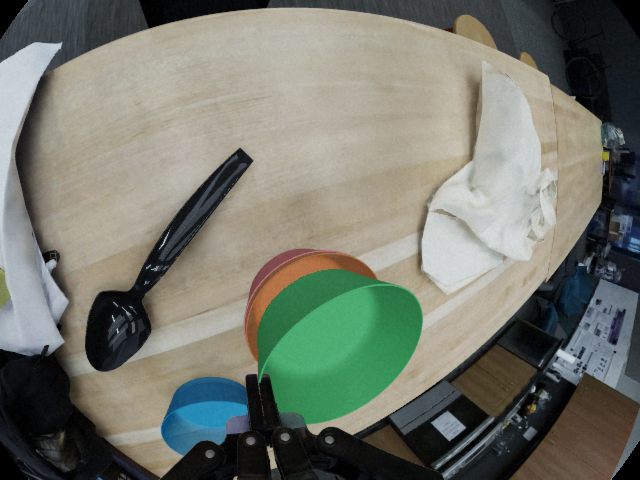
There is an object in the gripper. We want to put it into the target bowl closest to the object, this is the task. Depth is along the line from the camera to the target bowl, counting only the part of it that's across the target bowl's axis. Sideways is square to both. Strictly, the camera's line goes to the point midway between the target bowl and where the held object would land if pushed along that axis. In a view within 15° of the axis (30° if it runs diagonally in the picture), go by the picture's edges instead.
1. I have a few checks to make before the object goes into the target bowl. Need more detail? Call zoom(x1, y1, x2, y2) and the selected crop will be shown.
zoom(170, 170, 480, 480)
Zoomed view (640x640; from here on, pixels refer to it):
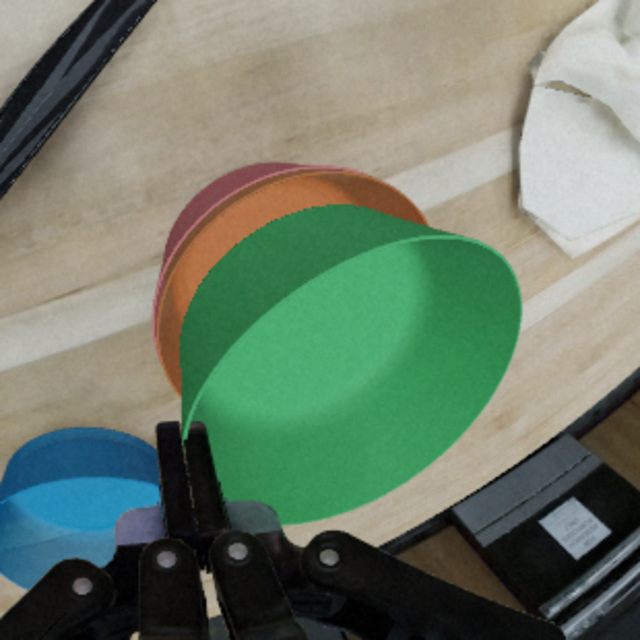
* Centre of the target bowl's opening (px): [311, 318]
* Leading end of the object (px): [307, 321]
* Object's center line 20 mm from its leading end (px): [333, 354]
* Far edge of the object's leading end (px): [355, 381]
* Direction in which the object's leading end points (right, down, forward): [-0.44, -0.32, 0.84]
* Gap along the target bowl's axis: 9 mm
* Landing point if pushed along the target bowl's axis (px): [298, 309]
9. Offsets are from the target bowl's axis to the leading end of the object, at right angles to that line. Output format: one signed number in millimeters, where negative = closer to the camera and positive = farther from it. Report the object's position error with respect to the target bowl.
-7
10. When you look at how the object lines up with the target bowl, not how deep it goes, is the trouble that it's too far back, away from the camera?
No
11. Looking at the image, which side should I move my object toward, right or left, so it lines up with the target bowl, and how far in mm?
Right, 2 mm
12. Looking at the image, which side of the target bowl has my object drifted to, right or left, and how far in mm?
Left, 2 mm
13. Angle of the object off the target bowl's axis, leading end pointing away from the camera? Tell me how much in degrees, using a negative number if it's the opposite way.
-6
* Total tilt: 6°
